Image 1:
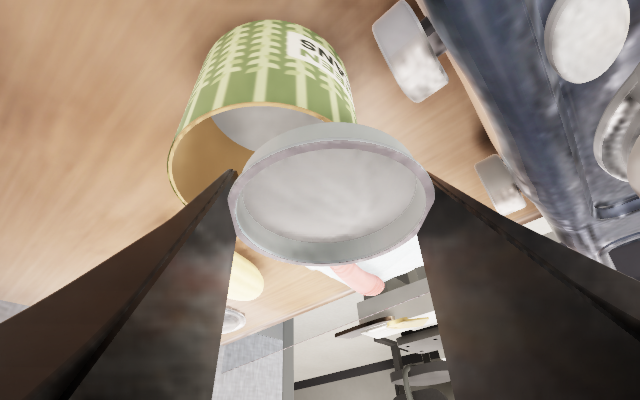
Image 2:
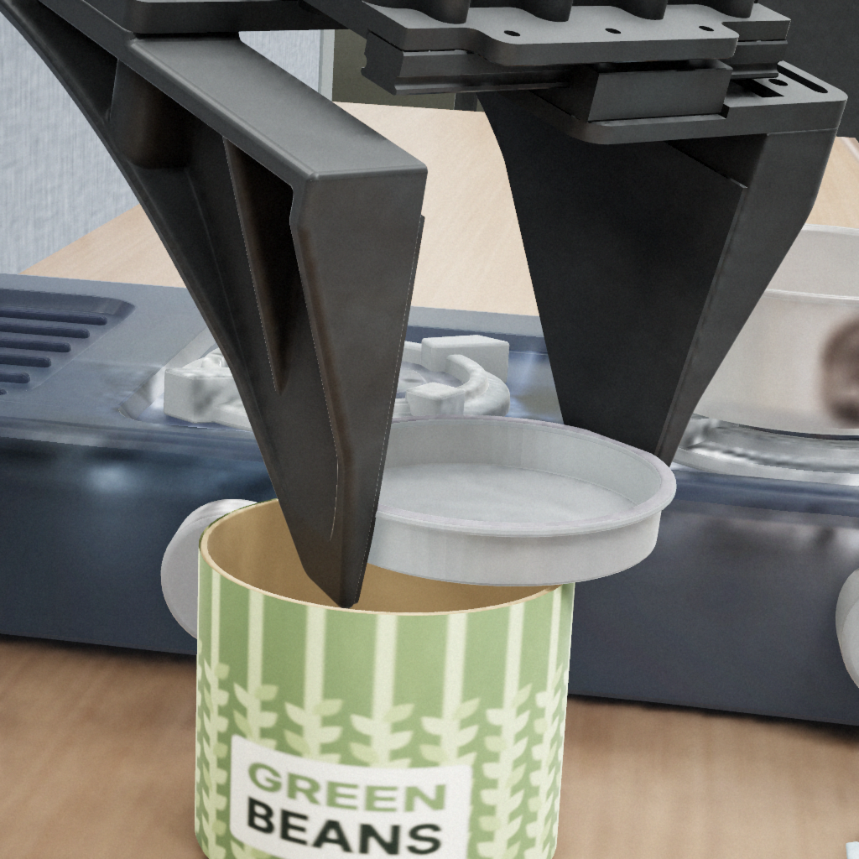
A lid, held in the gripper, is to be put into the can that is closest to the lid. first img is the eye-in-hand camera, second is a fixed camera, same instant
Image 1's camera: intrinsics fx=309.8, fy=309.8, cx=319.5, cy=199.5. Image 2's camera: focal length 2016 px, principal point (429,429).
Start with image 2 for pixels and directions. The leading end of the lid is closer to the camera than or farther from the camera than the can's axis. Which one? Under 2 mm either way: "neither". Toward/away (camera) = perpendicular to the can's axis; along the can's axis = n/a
farther
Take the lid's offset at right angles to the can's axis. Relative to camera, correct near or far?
Near
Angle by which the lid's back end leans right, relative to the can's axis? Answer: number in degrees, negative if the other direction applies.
0
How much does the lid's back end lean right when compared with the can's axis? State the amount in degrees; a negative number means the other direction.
0
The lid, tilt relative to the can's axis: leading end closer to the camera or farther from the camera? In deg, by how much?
1° farther
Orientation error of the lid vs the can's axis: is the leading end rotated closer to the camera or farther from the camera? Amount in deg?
1° farther
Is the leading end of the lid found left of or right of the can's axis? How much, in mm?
16.3 mm right
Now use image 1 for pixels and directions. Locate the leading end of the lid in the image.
(329,193)
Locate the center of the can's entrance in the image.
(270,186)
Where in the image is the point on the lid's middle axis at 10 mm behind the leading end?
(331,217)
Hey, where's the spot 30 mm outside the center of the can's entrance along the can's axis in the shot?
(266,269)
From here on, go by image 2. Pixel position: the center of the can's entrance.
(388,547)
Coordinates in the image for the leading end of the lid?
(485,526)
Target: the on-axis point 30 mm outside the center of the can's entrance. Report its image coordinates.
(397,374)
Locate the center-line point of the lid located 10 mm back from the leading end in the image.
(489,471)
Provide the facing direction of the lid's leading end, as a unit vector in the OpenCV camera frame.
[-0.05, 0.96, 0.28]
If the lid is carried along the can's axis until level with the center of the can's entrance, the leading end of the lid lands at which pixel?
(485,533)
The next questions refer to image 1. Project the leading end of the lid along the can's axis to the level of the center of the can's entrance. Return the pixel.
(328,190)
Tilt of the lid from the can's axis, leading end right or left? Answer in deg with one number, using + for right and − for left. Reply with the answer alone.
1
